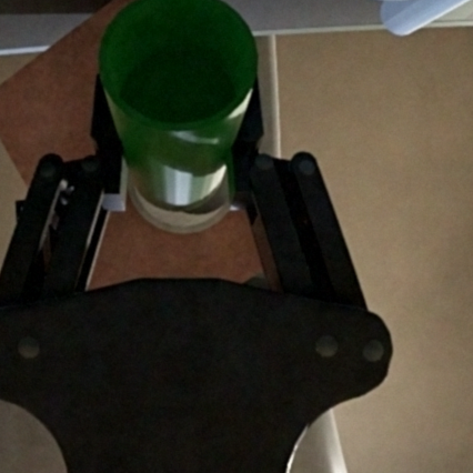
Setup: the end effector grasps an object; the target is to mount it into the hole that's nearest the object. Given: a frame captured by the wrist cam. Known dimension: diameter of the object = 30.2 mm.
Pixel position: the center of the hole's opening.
(182, 176)
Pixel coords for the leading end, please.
(177, 166)
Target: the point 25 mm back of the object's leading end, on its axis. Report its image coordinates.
(177, 142)
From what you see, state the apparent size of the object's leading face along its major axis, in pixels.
93
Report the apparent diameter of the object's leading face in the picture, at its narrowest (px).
89
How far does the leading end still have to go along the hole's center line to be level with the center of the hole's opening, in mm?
Hard to tell when looking along the axis: about 0 to 12 mm. A side view would settle it.
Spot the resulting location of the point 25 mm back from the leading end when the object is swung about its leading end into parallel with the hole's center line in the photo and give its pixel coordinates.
(161, 167)
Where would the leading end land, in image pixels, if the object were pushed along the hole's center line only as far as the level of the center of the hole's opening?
(181, 165)
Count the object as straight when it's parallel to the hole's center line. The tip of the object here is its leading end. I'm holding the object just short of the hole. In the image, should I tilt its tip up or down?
Up
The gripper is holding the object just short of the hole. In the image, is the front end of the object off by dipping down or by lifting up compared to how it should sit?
down
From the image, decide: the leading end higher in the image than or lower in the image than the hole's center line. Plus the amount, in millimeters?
3.5 mm higher
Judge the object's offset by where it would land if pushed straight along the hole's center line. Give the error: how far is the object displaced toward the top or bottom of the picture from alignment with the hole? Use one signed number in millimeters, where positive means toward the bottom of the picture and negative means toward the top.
-3.5 mm
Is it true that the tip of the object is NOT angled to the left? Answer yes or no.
no
